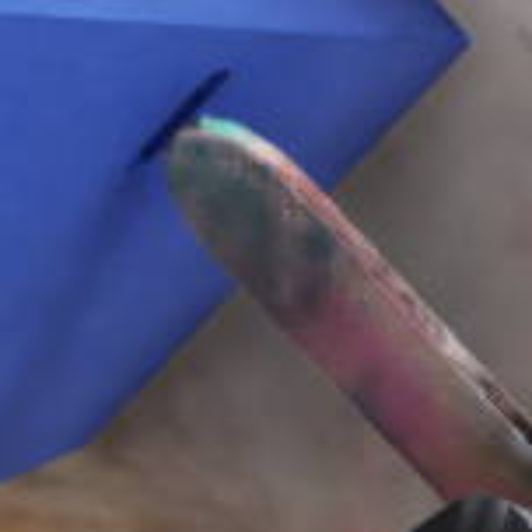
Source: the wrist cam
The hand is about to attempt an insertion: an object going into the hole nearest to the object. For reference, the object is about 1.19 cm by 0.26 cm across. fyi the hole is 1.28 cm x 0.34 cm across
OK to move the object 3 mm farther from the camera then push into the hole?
Not yet. Swing the object's rear end 7° left and 21° closer to the camera, pivoting on its leading end. Turn it 14° clockwise, as seen from its rear end. Then make that move, and push it straight in.
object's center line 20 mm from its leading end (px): (335, 298)
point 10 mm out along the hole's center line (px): (240, 209)
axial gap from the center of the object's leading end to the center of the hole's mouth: 2 mm
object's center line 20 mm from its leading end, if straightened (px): (314, 320)
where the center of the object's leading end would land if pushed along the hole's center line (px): (168, 115)
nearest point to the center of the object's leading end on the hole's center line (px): (187, 134)
